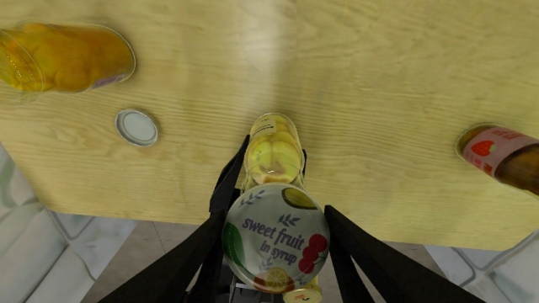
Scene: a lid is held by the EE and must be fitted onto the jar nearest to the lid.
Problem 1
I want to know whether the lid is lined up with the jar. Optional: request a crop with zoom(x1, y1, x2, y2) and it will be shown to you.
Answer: zoom(170, 83, 390, 303)
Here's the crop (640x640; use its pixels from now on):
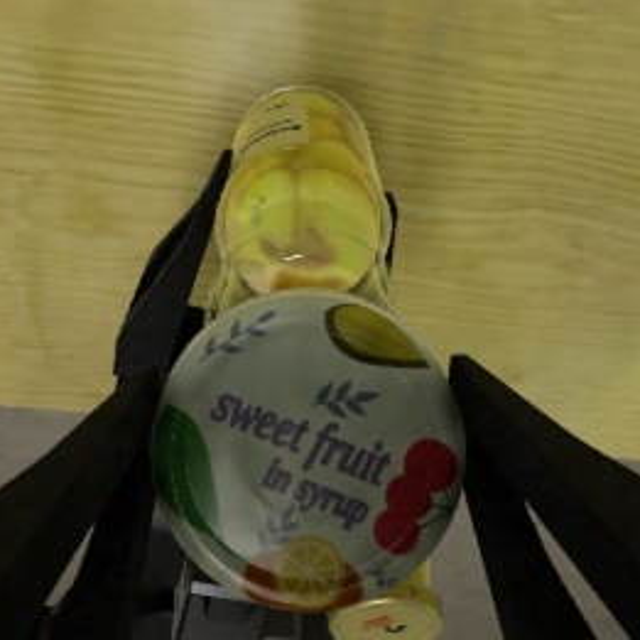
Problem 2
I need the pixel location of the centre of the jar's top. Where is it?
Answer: (304, 334)
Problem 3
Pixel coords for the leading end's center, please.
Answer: (307, 436)
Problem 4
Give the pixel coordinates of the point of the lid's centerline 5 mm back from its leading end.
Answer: (307, 448)
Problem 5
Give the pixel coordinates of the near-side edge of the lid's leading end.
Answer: (303, 286)
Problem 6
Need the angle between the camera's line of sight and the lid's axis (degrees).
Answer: 24 degrees
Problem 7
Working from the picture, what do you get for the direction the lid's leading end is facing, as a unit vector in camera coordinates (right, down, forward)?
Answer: [0.02, 0.00, 1.00]
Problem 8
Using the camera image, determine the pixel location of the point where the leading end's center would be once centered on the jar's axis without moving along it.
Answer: (306, 472)
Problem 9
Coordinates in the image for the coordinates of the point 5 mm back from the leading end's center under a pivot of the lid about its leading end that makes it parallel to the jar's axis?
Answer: (307, 460)
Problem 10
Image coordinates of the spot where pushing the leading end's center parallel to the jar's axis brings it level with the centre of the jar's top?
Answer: (304, 302)
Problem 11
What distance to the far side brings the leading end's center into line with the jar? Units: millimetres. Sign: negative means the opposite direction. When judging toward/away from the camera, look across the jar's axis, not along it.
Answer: 11.6
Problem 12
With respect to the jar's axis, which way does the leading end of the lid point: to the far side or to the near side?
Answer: Far side
